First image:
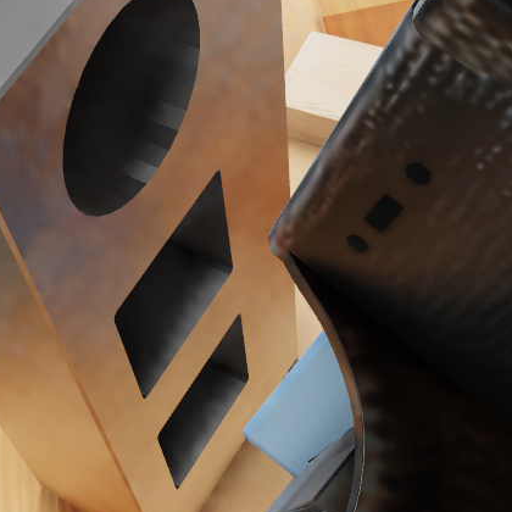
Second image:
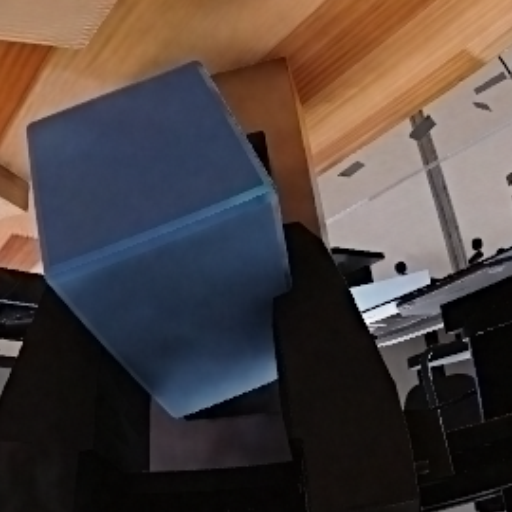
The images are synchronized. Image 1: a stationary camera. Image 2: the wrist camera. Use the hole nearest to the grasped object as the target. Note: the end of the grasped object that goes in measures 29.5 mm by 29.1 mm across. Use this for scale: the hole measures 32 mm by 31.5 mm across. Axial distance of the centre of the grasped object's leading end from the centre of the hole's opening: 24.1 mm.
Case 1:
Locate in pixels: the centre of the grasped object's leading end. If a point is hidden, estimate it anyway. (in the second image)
(216, 337)
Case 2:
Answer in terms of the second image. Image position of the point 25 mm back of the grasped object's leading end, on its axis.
(190, 285)
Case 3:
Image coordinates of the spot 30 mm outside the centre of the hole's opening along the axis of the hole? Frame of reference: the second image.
(199, 339)
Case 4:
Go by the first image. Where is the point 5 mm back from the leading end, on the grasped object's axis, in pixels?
(328, 383)
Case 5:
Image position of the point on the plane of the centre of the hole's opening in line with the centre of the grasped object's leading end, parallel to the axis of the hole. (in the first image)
(174, 301)
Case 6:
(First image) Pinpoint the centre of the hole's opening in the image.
(179, 290)
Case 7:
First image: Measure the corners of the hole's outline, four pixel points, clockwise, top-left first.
(219, 167), (234, 269), (143, 401), (112, 316)
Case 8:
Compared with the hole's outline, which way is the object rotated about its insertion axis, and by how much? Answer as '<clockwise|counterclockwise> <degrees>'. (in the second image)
counterclockwise 18
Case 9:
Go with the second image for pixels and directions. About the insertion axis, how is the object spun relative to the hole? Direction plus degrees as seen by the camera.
CCW 18°
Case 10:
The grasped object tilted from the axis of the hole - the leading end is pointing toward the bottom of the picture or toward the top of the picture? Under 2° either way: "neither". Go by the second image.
Down
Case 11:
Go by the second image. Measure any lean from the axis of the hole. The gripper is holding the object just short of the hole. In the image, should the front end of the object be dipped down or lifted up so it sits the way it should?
up
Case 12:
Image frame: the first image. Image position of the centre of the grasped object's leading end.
(302, 363)
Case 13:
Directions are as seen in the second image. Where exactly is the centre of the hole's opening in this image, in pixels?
(236, 355)
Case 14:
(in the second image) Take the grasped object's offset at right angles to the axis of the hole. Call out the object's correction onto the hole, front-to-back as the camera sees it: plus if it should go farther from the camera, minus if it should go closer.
+1 mm
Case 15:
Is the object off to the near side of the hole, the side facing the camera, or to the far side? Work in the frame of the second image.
near
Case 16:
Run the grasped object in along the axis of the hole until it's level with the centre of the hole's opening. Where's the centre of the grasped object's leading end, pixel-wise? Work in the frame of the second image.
(243, 350)
